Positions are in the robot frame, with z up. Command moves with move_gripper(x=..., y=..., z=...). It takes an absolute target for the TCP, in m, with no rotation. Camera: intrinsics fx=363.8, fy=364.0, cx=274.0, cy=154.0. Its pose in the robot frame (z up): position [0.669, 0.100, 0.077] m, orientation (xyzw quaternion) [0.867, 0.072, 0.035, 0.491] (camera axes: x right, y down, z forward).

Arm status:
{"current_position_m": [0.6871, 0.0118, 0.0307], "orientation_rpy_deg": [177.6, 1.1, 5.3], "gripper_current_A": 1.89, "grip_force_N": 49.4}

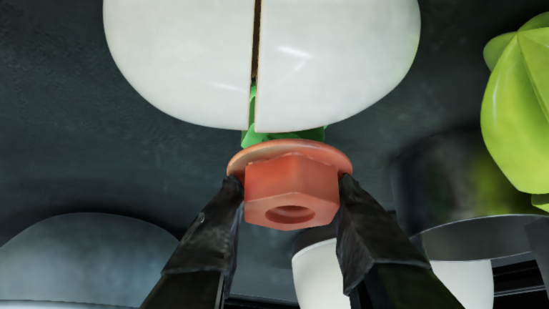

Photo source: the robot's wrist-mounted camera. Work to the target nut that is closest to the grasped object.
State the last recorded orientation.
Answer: [177.6, 1.1, 5.3]
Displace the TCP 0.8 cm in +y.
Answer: move_gripper(x=0.6871, y=0.0198, z=0.0307)
